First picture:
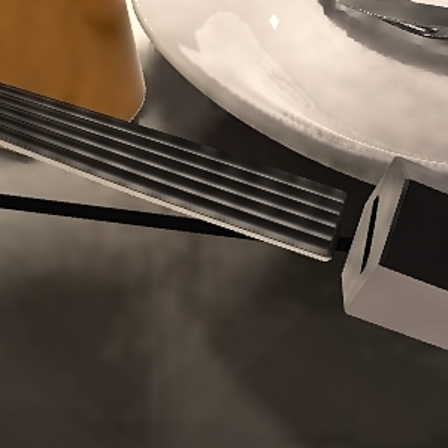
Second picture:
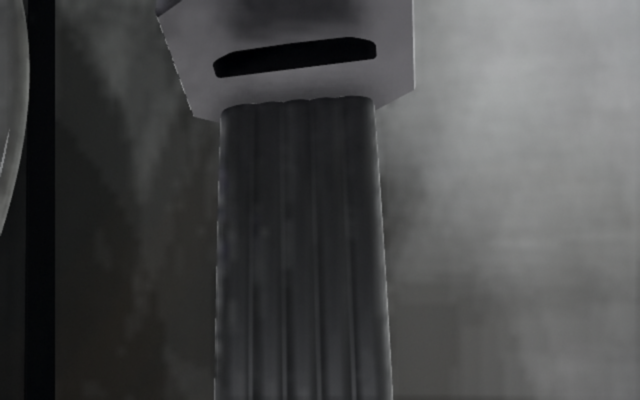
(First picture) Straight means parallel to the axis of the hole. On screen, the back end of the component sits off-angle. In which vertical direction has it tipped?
Down

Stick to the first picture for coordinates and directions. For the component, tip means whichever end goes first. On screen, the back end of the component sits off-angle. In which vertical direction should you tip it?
Up

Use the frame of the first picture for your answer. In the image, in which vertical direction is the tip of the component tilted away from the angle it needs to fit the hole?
Up

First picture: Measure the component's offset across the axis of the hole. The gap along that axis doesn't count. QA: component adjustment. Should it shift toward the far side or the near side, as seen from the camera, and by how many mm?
Near side, 1 mm

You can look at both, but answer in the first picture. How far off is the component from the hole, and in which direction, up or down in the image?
1 mm down

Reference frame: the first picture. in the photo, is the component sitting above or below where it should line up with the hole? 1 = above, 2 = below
2

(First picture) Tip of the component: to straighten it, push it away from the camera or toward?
Away
